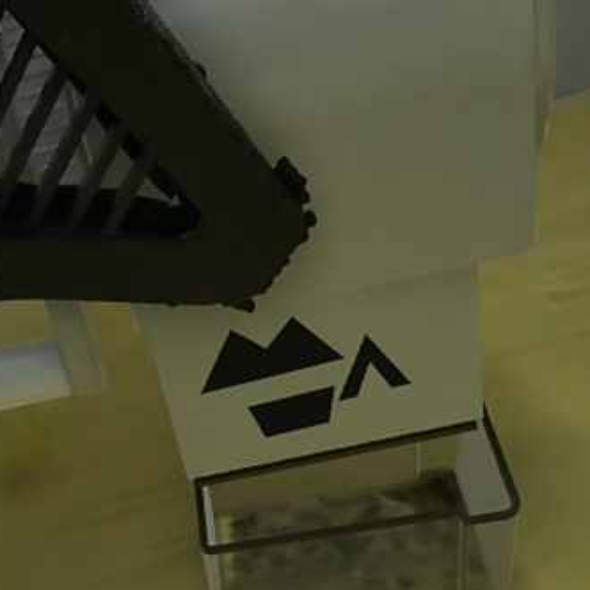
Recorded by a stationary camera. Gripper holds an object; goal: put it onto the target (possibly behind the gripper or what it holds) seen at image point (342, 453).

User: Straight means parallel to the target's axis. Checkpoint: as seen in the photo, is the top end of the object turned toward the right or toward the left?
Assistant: left
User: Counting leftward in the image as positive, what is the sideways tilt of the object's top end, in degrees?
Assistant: 3°
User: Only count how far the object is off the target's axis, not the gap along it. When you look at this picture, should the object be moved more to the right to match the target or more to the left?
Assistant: right
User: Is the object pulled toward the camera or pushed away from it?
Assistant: pushed
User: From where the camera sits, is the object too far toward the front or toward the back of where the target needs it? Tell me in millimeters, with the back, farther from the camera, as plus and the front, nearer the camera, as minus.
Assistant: +2.9 mm
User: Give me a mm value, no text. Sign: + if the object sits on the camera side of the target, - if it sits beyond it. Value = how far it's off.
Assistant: -2.9
